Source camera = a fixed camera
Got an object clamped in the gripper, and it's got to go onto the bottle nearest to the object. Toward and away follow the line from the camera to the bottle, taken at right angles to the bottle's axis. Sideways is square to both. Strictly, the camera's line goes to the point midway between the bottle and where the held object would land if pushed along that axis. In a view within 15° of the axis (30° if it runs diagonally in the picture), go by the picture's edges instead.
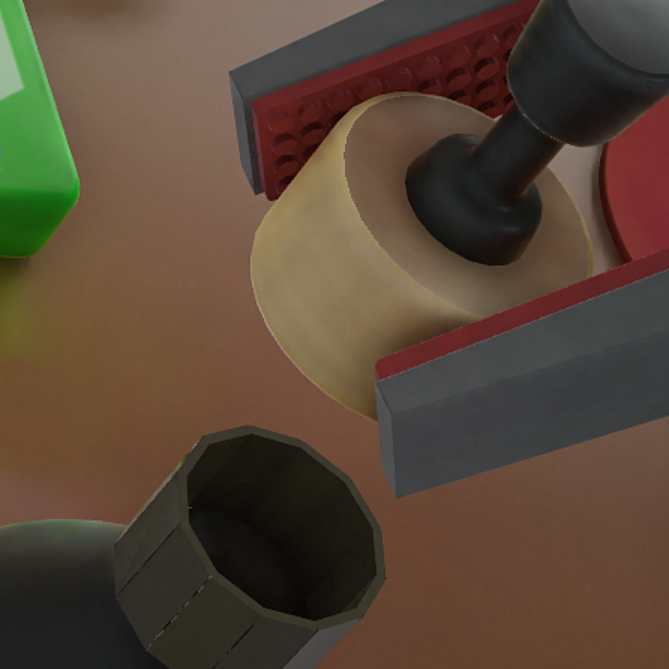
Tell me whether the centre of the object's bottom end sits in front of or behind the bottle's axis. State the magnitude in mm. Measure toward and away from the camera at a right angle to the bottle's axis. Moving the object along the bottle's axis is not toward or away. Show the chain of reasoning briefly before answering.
Bottom at (377, 314), bottle at (282, 526)
Gap along the axis ≈ 35.1 mm
Pushed straight on, it lands at (243, 467)
Its miss has a component of 17.9 px away from the viewer
Scale that way ≈ 5.26 px/mm
Offset = 17.9 / 5.26 = 3.4 mm
=> 3.4 mm behind

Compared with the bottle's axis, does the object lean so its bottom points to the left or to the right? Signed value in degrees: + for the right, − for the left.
1

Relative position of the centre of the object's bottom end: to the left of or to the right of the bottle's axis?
left

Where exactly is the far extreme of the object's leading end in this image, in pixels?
(440, 246)

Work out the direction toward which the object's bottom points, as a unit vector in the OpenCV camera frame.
[-0.48, 0.56, 0.67]

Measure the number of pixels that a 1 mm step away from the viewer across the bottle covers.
5.3

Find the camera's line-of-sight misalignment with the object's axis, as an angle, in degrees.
50

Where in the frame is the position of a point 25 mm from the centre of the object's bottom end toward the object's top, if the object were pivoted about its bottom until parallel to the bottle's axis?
(482, 195)

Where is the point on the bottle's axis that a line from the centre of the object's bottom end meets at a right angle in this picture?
(419, 375)
